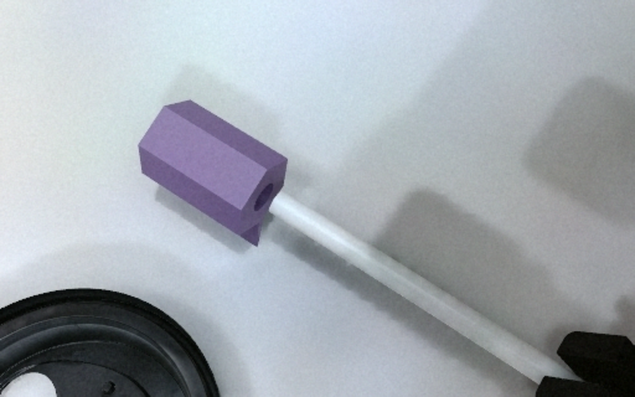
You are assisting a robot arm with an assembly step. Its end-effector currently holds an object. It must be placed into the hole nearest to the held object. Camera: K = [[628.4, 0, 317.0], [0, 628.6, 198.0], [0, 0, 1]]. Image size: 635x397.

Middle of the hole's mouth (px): (263, 197)
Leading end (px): (275, 201)
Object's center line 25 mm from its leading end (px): (345, 245)
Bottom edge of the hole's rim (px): (255, 211)
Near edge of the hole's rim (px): (259, 194)
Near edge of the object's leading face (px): (273, 199)
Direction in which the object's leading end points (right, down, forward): [-0.83, -0.52, 0.19]
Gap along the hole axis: 4.3 mm
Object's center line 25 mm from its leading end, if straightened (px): (346, 244)
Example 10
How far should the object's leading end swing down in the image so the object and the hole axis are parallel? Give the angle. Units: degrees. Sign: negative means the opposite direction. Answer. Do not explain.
1
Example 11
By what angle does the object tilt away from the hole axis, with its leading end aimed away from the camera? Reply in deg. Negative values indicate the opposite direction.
-2
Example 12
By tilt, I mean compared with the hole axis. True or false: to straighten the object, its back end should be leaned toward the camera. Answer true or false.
true
